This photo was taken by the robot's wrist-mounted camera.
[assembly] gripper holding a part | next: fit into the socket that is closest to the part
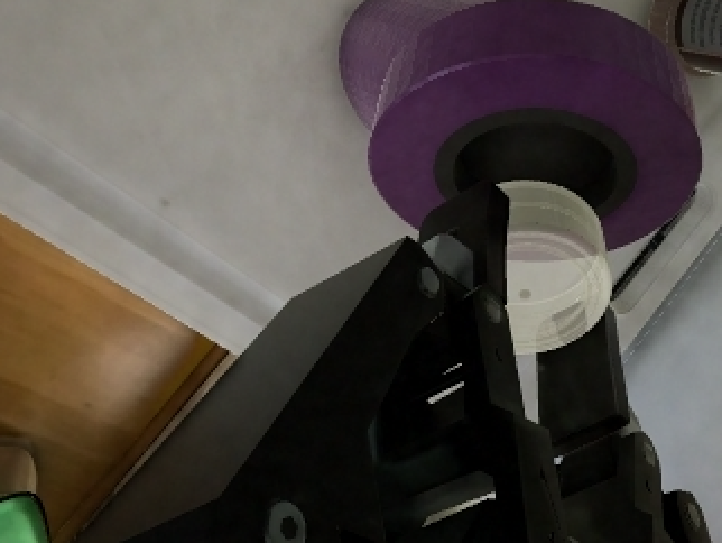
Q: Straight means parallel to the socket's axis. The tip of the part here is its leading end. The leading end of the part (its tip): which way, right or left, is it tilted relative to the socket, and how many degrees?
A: Left, 3.3°

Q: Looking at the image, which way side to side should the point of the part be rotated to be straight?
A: Right

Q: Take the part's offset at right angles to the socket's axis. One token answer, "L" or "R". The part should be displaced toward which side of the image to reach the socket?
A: R

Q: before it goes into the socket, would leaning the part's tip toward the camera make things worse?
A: no

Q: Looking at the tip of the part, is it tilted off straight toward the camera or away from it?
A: Away
